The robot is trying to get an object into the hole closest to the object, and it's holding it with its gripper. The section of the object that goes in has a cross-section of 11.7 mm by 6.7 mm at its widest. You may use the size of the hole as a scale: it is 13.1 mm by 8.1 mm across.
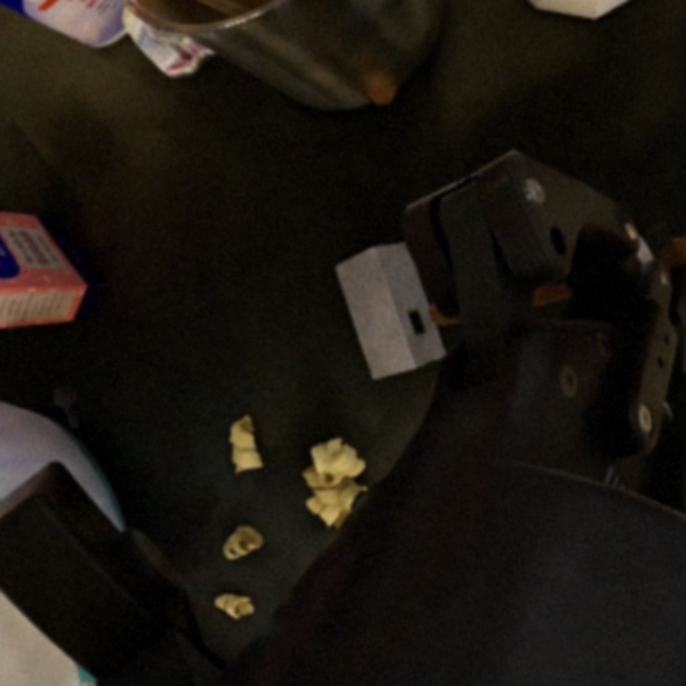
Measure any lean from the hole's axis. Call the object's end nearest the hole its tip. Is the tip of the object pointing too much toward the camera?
No

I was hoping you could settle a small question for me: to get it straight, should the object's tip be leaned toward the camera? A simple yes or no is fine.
Yes

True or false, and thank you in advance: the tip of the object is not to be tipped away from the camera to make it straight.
True

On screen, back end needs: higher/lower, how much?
Higher, 4°

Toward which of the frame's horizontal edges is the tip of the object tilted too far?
Toward the top edge
